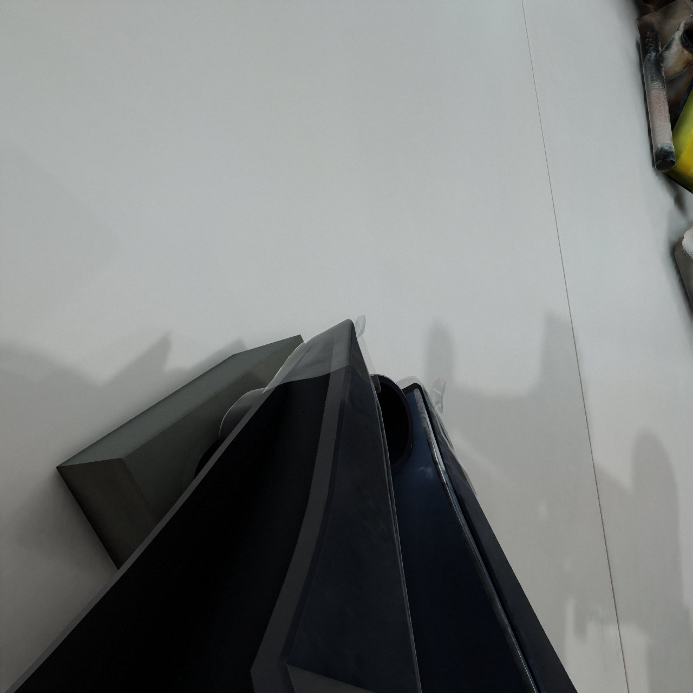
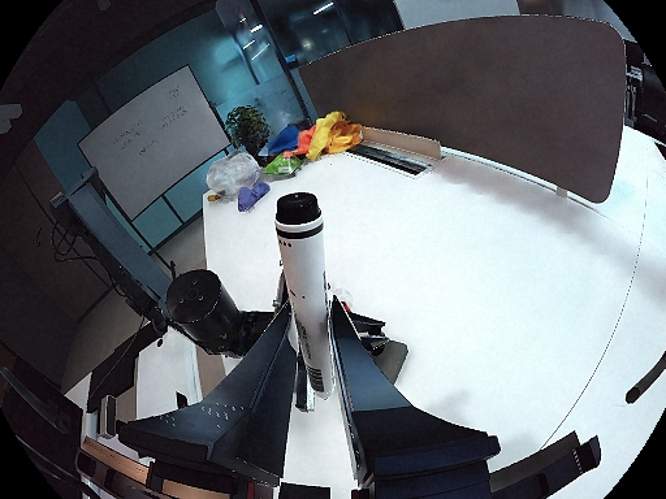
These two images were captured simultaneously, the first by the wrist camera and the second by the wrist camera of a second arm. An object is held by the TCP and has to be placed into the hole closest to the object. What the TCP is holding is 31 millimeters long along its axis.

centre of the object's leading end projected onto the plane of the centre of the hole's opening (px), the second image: (381, 344)
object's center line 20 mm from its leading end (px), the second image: (377, 334)
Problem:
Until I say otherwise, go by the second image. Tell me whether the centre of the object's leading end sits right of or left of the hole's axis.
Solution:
right
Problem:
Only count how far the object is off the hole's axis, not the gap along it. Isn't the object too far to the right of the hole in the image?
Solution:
Yes
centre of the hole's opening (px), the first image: (237, 482)
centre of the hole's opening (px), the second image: (377, 348)
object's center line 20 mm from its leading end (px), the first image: (332, 425)
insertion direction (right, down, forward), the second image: [0.35, 0.69, 0.63]
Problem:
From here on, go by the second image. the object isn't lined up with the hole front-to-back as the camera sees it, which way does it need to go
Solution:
forward, toward the camera
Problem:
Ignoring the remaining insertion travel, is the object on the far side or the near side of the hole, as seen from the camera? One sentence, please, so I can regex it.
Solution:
It is on the far side.
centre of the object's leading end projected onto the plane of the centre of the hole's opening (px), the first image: (230, 439)
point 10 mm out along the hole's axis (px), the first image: (271, 479)
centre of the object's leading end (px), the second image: (380, 341)
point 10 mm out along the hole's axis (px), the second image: (375, 345)
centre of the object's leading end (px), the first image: (252, 436)
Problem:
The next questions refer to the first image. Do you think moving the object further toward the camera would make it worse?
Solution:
Yes
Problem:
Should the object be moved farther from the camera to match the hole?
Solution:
Yes
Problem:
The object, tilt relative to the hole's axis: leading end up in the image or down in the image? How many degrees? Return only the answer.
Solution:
0 deg
